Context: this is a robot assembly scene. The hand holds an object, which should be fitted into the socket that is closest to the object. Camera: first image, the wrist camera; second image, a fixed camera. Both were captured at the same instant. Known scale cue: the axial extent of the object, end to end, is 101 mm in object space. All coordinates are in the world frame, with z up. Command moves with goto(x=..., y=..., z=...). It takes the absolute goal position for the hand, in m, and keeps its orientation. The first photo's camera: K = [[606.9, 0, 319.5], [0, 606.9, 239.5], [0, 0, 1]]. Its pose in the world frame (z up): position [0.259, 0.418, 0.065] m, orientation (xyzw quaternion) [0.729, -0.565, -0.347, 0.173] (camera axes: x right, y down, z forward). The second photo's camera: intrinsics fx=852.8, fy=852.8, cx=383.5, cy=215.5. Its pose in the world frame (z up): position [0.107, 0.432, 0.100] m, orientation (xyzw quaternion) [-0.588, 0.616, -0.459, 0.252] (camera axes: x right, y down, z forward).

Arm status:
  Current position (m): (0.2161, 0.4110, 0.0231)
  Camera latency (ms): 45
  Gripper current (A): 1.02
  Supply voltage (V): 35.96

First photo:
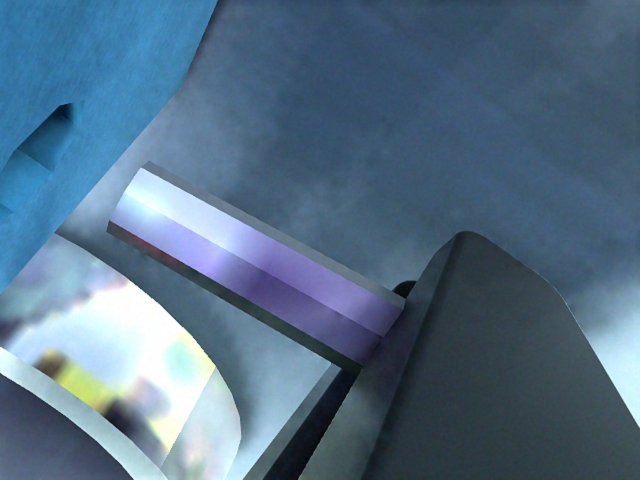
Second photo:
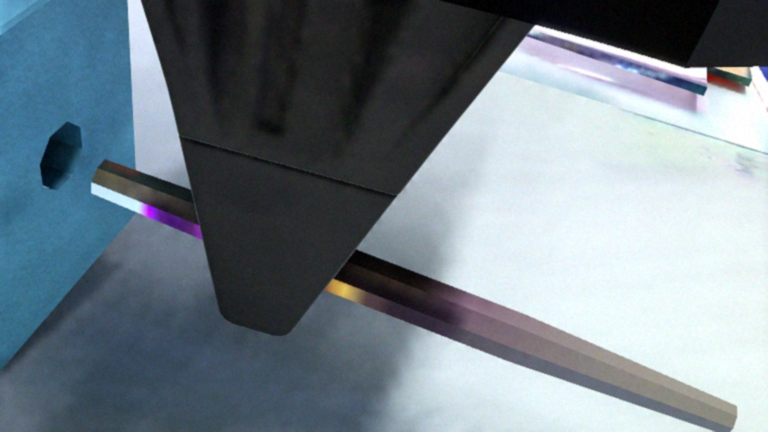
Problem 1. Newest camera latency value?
45 ms

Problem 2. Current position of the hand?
(0.2161, 0.4110, 0.0231)
